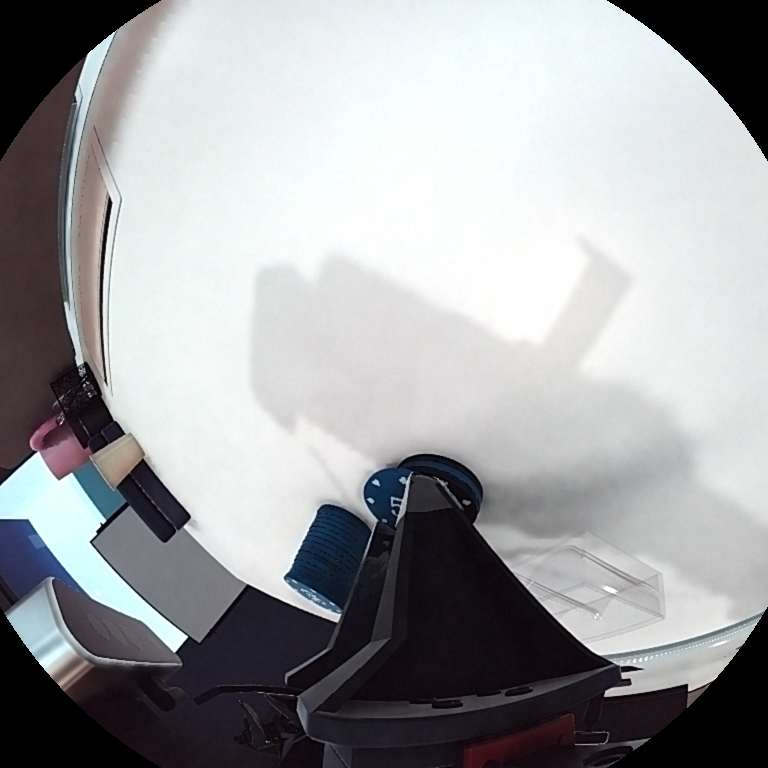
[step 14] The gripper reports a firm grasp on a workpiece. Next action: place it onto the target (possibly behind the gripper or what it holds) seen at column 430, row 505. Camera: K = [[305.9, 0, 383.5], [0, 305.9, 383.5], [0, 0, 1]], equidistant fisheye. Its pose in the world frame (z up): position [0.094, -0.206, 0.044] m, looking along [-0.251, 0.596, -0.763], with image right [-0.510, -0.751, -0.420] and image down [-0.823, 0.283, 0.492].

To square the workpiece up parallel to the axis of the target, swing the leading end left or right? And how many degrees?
left, 1 deg

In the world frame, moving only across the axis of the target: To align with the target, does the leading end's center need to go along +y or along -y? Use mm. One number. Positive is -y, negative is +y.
5

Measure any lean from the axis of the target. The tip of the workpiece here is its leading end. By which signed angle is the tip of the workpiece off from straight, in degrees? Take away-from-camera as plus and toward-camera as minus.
+3°

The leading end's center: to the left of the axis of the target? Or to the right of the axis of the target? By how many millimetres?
left, 7 mm

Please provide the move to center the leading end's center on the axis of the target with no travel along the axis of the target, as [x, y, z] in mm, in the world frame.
[-5.6, -4.7, 0.0]

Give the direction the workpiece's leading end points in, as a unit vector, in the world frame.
[-0.06, 0.03, -1.00]

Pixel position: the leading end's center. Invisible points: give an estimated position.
(410, 504)

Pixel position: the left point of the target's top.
(386, 486)

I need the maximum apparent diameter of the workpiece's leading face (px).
97 px

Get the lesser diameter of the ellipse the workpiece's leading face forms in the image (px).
58 px

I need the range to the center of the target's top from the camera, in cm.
12.6 cm

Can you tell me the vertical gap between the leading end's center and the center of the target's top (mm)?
4 mm

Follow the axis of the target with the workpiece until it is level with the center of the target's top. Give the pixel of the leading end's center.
(414, 497)
